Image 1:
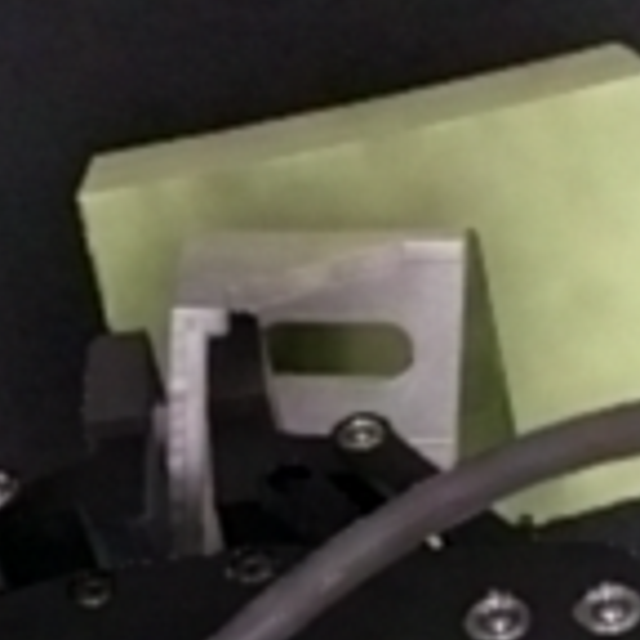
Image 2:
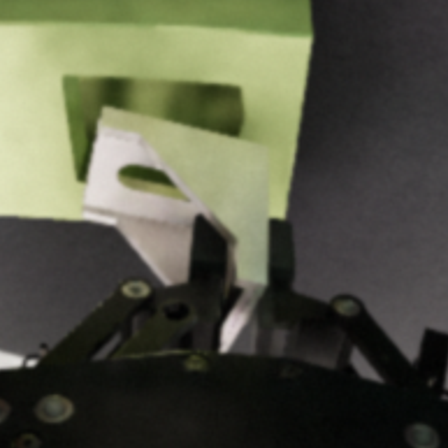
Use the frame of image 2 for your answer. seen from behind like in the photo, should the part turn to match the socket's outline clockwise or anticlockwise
anticlockwise
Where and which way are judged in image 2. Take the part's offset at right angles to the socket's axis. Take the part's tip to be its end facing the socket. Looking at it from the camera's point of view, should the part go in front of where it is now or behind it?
front
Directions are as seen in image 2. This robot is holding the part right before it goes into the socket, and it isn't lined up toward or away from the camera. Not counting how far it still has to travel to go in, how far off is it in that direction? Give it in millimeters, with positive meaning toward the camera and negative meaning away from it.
-7 mm
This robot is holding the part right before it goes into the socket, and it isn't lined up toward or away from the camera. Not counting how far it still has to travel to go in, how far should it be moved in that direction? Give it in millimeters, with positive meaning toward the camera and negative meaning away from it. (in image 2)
+7 mm
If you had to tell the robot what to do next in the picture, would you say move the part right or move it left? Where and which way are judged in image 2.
I'd say move it left.
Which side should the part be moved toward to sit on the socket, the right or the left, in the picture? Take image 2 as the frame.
left
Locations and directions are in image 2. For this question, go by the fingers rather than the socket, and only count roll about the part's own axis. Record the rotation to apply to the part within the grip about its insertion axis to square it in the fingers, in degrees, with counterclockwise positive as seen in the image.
+12°
